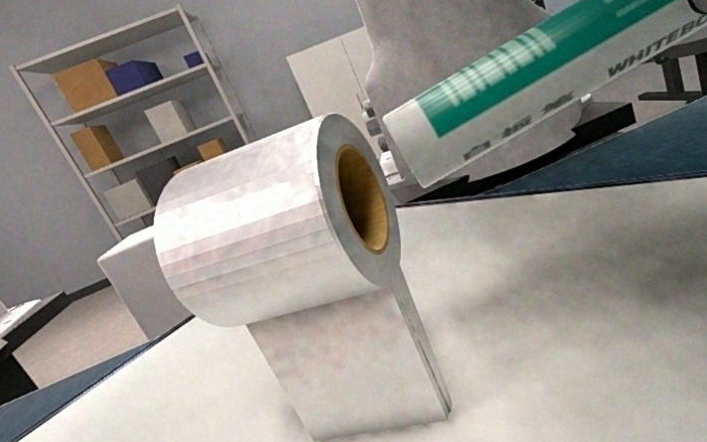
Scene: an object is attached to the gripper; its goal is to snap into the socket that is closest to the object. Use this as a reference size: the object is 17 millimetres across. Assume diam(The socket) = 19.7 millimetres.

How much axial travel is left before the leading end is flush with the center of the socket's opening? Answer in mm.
7.1 mm

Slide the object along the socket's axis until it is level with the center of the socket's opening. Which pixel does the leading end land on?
(372, 164)

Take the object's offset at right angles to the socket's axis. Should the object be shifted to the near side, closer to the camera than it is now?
Yes

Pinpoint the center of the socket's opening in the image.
(364, 198)

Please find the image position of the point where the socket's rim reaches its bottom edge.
(381, 247)

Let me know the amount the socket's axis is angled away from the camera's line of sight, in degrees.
69°

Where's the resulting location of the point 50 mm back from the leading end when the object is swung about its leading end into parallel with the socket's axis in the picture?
(664, 62)

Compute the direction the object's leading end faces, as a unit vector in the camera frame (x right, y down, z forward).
[-0.86, 0.50, 0.08]

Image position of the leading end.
(402, 153)

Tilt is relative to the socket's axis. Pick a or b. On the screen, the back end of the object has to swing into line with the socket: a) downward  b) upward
a

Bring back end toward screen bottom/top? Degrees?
Toward screen bottom, 12°

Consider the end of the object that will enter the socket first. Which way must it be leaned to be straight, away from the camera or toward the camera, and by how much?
Away from the camera, 12°

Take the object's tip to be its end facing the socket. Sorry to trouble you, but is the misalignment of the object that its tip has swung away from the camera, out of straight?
No

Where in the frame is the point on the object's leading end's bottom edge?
(423, 188)

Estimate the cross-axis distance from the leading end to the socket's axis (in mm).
12.1 mm
